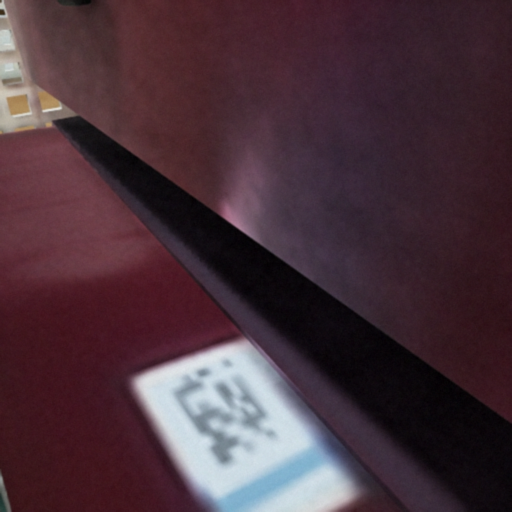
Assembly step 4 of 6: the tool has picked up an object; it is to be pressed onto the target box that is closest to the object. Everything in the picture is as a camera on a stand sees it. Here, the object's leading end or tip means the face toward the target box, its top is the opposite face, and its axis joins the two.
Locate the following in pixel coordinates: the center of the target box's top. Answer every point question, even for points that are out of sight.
[254, 206]
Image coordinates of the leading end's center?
[232, 114]
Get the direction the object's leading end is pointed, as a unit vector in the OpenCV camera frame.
[0.12, 0.85, 0.51]
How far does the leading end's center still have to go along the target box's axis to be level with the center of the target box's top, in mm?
23.5 mm
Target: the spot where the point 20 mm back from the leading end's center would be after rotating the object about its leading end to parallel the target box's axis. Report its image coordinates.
[230, 25]
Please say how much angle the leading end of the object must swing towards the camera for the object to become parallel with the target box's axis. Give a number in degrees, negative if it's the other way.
0
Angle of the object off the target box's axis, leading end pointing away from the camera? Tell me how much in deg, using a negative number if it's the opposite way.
0
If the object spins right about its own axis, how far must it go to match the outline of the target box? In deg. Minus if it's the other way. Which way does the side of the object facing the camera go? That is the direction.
-1
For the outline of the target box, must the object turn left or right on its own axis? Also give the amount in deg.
Left, 1 degree
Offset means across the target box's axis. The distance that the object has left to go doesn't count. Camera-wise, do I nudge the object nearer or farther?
nearer
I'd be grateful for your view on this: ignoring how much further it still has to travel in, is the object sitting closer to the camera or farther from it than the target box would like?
farther
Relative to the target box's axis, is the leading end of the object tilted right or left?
Right
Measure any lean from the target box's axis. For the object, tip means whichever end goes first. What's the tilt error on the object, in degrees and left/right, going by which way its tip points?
7° right
